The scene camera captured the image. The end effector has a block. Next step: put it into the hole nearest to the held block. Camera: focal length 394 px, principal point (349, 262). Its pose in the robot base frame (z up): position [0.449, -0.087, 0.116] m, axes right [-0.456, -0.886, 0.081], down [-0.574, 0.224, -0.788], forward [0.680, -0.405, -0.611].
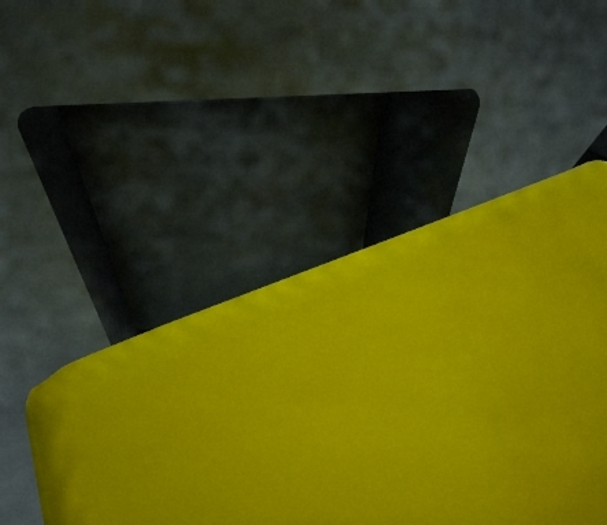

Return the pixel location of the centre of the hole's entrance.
(303, 278)
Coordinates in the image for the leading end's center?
(352, 355)
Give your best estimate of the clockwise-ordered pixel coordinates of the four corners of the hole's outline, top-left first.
(9, 108), (485, 86), (413, 343), (150, 439)
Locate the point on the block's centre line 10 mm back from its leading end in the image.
(401, 430)
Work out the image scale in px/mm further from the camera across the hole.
4.8
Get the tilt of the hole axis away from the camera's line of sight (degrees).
45 degrees
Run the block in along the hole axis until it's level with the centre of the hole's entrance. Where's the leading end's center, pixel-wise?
(304, 279)
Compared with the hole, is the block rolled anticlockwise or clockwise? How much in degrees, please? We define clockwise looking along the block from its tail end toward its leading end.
Anticlockwise, 1 degree
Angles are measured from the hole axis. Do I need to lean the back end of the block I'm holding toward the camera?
Yes.
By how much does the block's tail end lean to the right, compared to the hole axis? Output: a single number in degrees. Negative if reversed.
1
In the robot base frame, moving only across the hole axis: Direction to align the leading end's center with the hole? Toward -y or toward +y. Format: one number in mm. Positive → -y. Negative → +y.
-0.2
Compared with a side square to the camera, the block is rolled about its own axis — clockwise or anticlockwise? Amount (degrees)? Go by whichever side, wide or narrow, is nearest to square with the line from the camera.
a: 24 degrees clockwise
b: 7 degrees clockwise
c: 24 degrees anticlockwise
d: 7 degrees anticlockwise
a
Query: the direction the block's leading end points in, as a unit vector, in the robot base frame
[0.95, 0.15, 0.28]
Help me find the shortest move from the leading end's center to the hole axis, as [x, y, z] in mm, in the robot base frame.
[0.0, 0.2, 0.2]
